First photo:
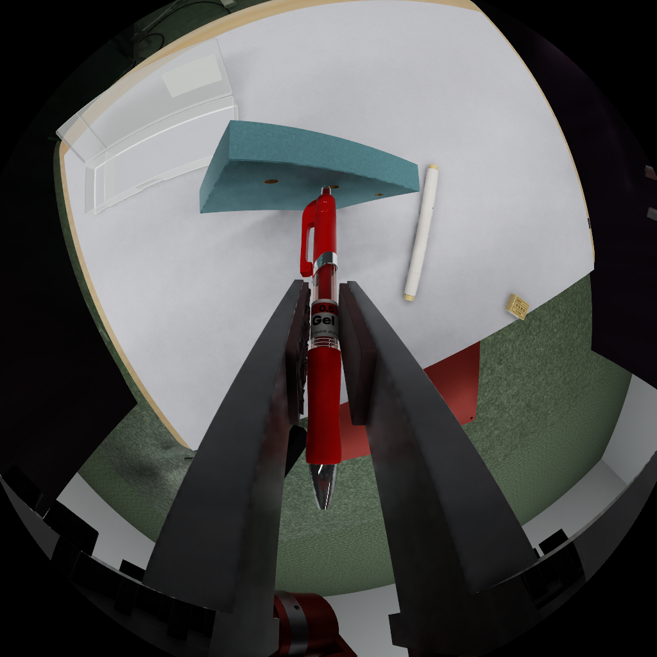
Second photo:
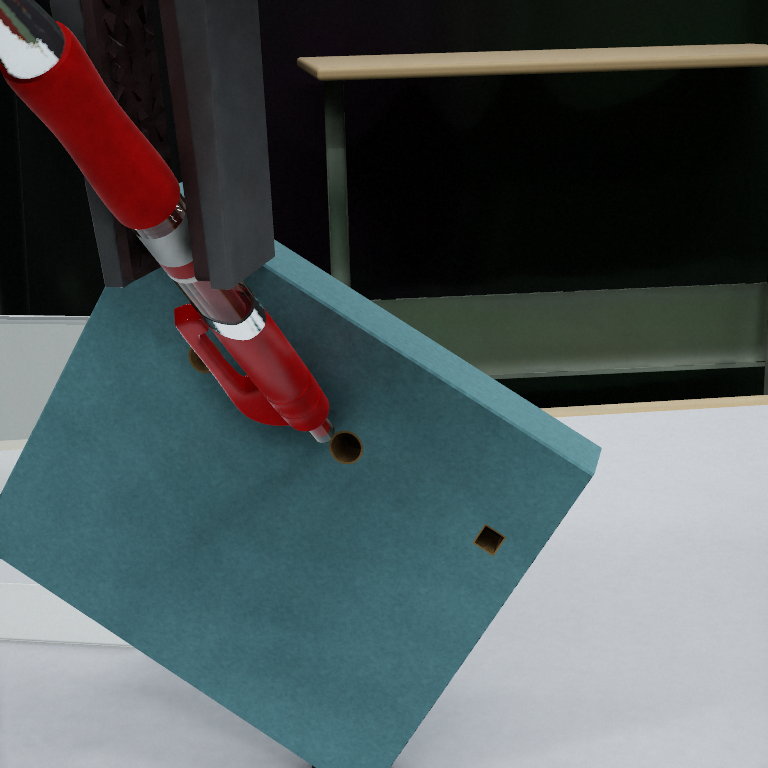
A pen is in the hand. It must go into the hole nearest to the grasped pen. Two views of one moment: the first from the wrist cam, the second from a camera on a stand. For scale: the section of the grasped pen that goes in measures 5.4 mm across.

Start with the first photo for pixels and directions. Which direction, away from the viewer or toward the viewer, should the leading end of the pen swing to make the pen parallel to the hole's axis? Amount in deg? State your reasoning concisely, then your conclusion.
If it were straight, the pen would be seen about 75° from end-on
It's seen about 34° from end-on
Its rear end leans 75 - 34 = 41° toward the viewer, so its leading end points away from the viewer
Answer: toward, 41 deg
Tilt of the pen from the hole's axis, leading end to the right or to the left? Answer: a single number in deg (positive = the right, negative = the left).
1
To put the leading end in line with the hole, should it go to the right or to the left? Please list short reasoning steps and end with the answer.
Leading end at (326, 188), hole at (332, 187)
Gap along the axis ≈ 1.6 mm
Pushed straight in, it lands at (325, 185)
Its miss has a component of 6.9 px to the left
Scale that way ≈ 1.73 px/mm
Offset = 6.9 / 1.73 = 4.0 mm
Answer: right
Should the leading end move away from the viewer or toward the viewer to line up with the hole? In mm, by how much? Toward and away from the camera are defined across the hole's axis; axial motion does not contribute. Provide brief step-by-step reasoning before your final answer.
The first photo: leading end at (326, 188), hole at (332, 187)
The second photo: leading end at (325, 434), hole at (346, 447)
Let g be the gap along the axis, d the offset away from the first photo's camera, and s the offset to the right in the first photo
s ≈ -4.0 mm
In the first photo it looks 0.5 mm out along the axis: 0.97 g + 0.26 d = 0.5
In the second photo it looks -5.5 mm across the axis (right is positive): 0.7 d + 0.72 s = -5.5
Solving: g = 1.5 mm, d = -3.7 mm
Answer: away, 3.7 mm
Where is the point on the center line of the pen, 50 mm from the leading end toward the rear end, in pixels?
(325, 251)
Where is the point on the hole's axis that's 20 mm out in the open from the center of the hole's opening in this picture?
(334, 219)
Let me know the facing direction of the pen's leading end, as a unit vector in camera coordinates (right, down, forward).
[0.00, -0.92, 0.40]
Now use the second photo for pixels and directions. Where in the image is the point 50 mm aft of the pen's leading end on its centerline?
(247, 331)
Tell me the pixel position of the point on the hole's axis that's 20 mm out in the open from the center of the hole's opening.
(321, 476)
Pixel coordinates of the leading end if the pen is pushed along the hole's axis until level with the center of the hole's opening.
(327, 432)
